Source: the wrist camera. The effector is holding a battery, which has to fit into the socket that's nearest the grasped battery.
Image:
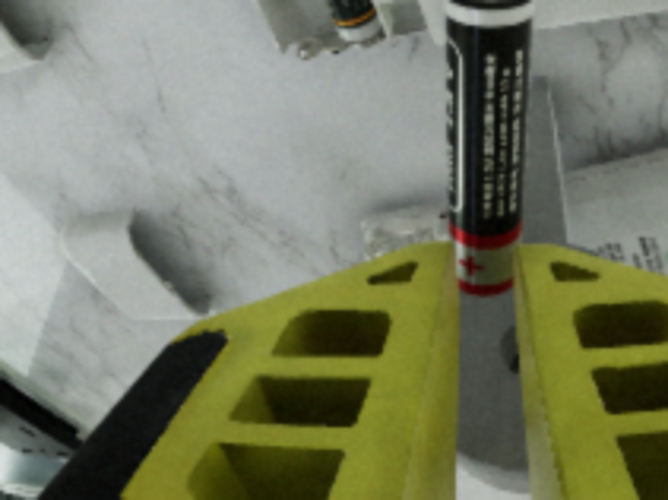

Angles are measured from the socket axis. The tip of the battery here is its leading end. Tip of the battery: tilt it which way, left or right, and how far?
16.2° to the right
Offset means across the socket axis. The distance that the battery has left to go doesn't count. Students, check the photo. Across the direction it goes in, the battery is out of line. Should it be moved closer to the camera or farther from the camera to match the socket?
Farther
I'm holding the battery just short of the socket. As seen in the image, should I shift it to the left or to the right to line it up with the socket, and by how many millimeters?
To the right, 3 mm
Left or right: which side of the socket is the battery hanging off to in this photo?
left
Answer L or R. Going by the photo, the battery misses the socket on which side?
L
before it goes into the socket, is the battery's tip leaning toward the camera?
yes
